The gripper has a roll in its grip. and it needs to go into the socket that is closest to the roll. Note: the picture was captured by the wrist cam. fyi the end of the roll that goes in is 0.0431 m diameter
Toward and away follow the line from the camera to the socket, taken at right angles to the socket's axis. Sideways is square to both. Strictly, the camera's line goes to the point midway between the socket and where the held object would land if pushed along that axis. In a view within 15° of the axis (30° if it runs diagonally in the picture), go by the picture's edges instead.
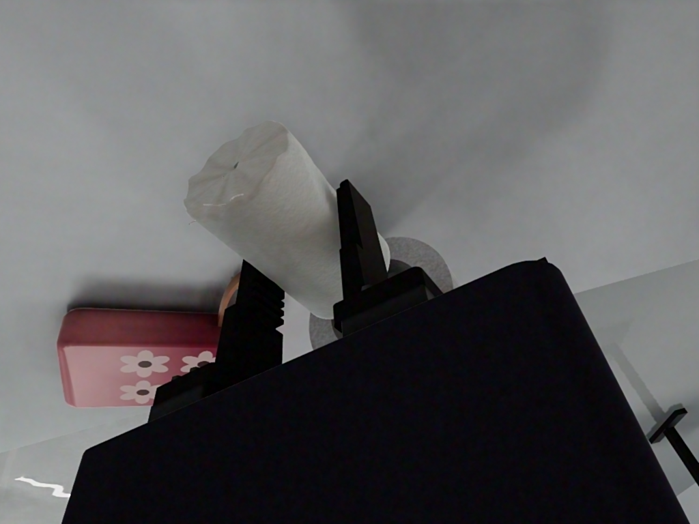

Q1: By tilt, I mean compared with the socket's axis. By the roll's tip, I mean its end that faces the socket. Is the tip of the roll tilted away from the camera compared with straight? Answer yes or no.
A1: no
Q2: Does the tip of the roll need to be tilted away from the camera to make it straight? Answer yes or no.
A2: yes
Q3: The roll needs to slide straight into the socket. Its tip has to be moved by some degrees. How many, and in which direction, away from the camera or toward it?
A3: 6 degrees, away from the camera.
